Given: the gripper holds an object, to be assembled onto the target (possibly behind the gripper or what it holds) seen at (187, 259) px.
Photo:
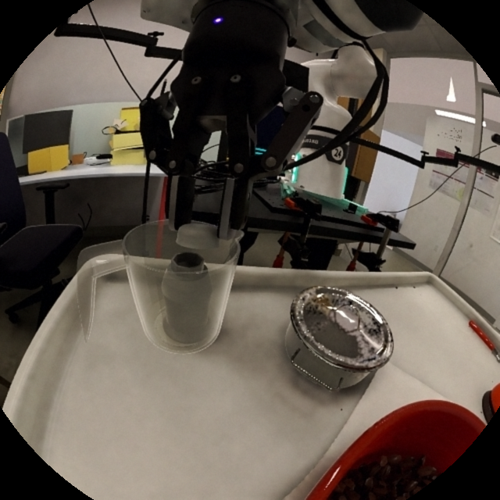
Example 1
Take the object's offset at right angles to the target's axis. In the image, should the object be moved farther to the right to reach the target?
No

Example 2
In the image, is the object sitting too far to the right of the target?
Yes

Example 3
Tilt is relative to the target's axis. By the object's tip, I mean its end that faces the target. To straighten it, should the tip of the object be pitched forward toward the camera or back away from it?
The tip should be pitched back away from the camera.

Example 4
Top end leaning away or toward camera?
away
